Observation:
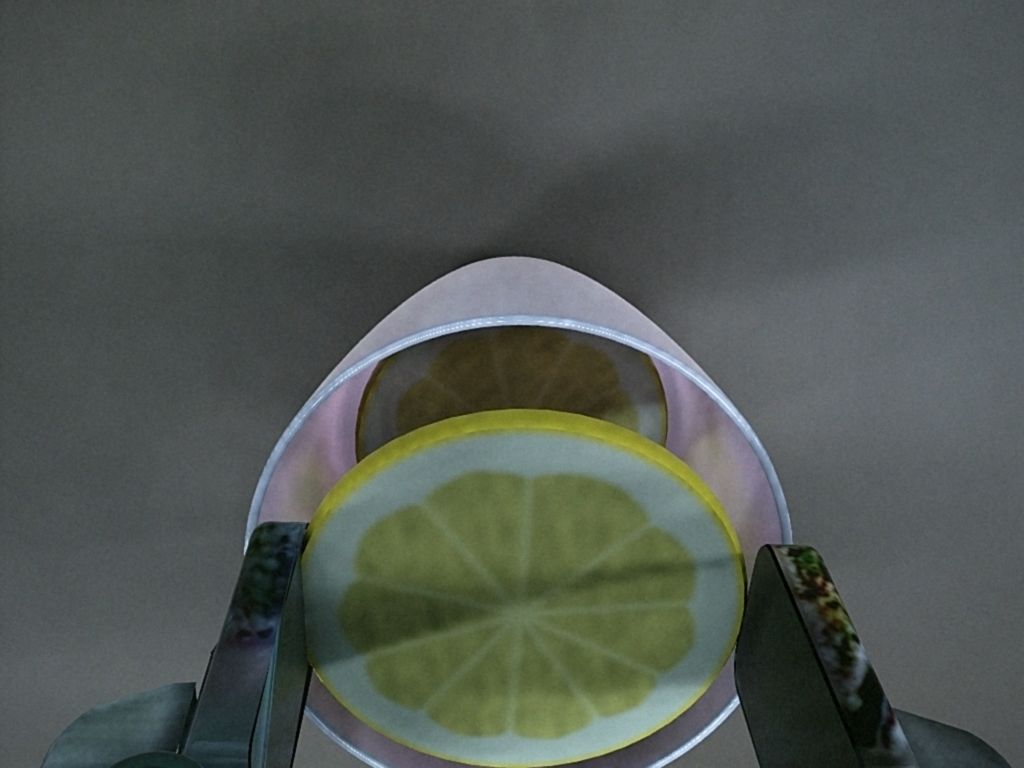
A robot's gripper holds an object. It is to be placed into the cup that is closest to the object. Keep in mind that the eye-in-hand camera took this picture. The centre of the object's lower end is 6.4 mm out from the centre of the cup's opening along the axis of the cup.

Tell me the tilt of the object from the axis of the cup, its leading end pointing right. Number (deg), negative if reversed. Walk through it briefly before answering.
Leading end at (519, 596)
10 mm back along its center line: (521, 652)
If it were straight, that would be at (520, 638)
The difference has a component of 0.4 px right
At about 8.29 px/mm, that's 0.4 / 8.29 = 0.0 mm
Its tail end leans asin(0.0 / 10) = 0° that way
Answer: 0
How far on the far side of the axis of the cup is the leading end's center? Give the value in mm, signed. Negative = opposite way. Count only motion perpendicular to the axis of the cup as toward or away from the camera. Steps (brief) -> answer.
Leading end at (519, 596), cup at (519, 580)
Gap along the axis ≈ 6.4 mm
Pushed straight in, it lands at (518, 571)
Its miss has a component of 9.2 px closer to the camera
Scale that way ≈ 6.55 px/mm
Offset = 9.2 / 6.55 = 1.4 mm
Answer: -1.4
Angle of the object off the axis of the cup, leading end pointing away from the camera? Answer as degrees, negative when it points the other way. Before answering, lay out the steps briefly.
If it were straight, the object would be seen about 30° from end-on
It's seen about 42° from end-on
Its tail end leans 42 - 30 = 12° farther from the camera, so its leading end points closer to the camera
Answer: -12
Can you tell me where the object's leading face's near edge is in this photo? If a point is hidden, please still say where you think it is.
(515, 405)
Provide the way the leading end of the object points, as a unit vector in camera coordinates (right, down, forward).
[-0.01, -0.50, 0.87]
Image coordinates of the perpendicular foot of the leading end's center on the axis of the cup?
(519, 605)
